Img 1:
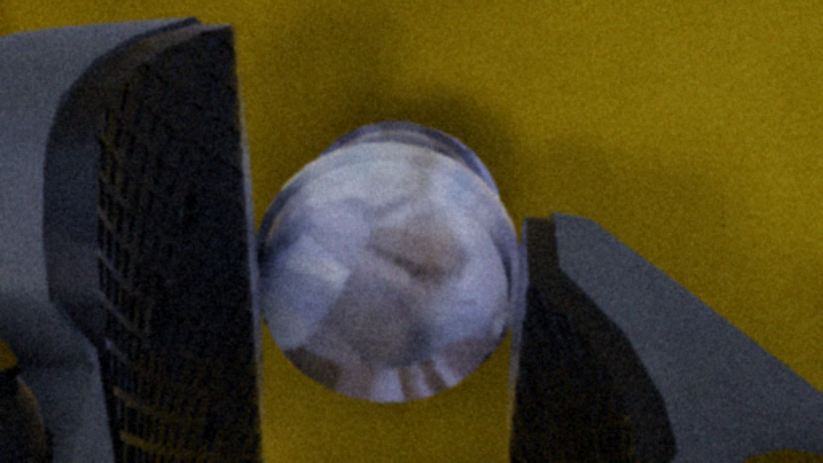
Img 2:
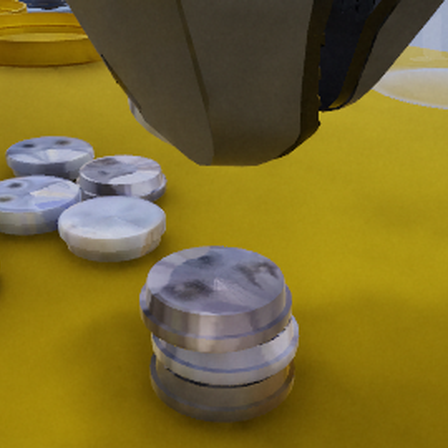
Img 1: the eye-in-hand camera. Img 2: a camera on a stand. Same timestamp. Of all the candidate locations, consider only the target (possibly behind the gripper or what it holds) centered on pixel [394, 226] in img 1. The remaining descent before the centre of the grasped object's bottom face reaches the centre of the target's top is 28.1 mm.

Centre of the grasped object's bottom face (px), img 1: (388, 266)
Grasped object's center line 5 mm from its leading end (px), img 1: (384, 289)
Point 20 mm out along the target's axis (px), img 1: (388, 252)
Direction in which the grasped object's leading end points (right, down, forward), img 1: [0.06, -0.40, 0.92]
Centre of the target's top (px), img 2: (216, 277)
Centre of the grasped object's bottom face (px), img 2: (218, 109)
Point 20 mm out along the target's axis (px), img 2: (216, 163)
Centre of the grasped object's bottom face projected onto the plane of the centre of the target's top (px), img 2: (217, 277)
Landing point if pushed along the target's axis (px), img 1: (396, 226)

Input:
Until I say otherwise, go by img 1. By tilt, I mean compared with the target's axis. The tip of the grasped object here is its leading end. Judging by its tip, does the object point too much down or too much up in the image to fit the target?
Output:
up

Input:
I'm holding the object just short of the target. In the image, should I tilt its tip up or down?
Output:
Down

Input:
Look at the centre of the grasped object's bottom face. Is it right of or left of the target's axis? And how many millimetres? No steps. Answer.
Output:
0.3 mm right

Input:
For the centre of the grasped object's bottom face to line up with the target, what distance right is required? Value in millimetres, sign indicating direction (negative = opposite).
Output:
-0.3

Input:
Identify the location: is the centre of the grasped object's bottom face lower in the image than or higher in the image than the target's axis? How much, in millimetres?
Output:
0.1 mm lower

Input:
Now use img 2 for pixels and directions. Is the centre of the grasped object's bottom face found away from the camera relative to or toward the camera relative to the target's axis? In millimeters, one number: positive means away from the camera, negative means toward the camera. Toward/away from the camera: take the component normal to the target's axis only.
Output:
+0.1

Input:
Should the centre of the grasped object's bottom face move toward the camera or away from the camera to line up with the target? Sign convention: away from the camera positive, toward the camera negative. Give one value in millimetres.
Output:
-0.1

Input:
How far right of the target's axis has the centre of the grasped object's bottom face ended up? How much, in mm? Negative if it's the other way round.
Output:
+0.3
